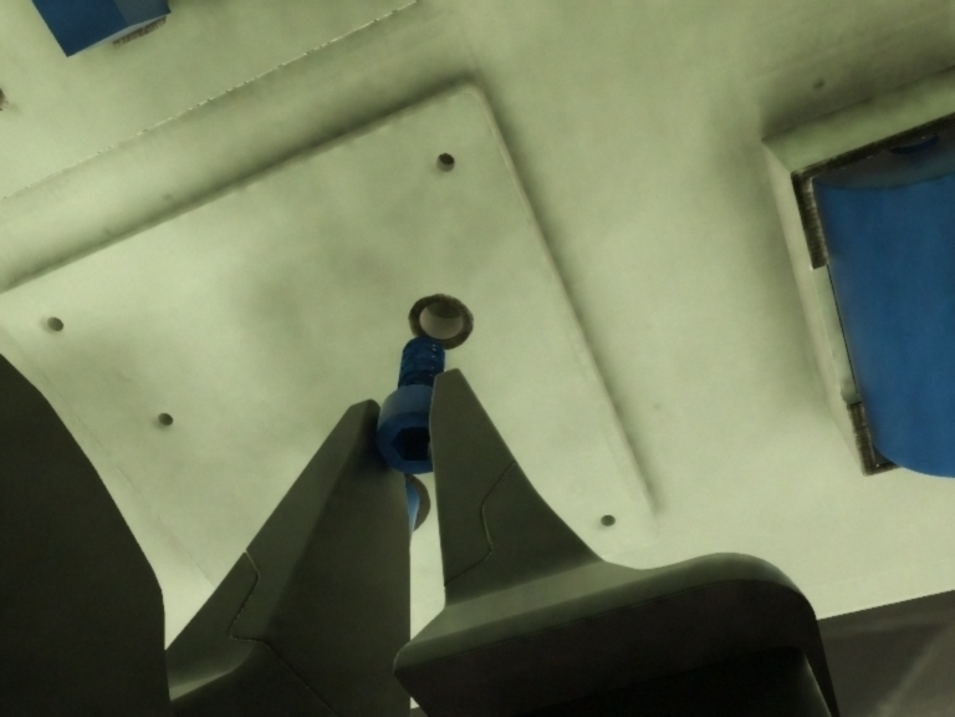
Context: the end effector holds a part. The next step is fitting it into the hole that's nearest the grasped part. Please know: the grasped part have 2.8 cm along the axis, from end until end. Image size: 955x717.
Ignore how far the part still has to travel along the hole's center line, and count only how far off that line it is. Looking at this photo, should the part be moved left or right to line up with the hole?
It should be moved right.
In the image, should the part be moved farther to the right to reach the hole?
Yes
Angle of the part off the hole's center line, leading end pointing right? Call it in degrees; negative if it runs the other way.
-4.4
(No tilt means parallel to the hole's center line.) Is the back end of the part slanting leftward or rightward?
It slants rightward.
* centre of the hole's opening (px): (441, 322)
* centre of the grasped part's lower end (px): (424, 353)
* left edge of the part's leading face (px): (402, 349)
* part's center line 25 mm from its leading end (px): (416, 433)
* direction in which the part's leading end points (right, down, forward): [-0.01, -0.51, 0.86]
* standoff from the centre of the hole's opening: 13.0 mm
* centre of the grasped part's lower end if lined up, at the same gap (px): (433, 354)
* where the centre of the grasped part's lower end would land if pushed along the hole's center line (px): (432, 320)
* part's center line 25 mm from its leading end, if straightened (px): (403, 432)
